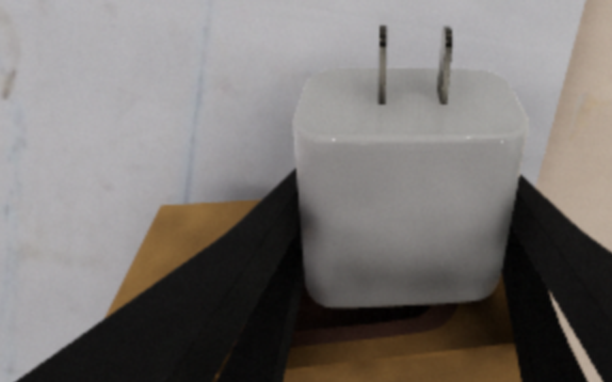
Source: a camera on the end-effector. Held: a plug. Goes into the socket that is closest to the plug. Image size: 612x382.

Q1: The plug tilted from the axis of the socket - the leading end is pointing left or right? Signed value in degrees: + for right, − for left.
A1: -0.2

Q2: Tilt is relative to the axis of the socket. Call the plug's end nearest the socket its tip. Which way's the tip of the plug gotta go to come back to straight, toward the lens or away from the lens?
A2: Away

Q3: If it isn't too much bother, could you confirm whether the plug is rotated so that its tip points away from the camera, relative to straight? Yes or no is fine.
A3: No

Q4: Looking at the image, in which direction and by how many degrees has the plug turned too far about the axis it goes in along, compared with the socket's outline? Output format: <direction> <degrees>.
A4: clockwise 2.5

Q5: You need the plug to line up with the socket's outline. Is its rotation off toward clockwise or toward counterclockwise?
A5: It's off toward clockwise.

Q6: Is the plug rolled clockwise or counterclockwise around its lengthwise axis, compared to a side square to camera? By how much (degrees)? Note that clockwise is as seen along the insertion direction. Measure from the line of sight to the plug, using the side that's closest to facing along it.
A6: Counterclockwise, 5.2°

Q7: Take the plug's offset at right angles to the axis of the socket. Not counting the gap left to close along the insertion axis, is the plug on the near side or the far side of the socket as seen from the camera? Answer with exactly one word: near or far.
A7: near

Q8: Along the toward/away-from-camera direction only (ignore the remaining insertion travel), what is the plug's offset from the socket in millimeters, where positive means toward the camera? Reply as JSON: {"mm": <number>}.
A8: {"mm": 1.7}

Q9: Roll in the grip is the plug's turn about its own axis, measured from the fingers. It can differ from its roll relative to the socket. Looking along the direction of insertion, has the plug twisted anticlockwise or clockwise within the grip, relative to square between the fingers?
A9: anticlockwise

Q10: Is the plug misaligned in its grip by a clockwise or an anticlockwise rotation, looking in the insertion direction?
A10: Anticlockwise

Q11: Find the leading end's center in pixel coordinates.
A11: (403,256)

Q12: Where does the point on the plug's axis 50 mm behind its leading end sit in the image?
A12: (412,91)

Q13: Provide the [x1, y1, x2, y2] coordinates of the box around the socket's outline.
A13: [224, 208, 443, 338]

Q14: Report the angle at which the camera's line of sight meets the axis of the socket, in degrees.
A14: 32.1°

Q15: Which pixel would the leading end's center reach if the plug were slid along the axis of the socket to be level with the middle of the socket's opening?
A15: (402,266)

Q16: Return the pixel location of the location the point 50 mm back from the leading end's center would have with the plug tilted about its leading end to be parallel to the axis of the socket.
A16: (413,105)

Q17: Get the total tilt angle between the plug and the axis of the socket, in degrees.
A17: 5.8°
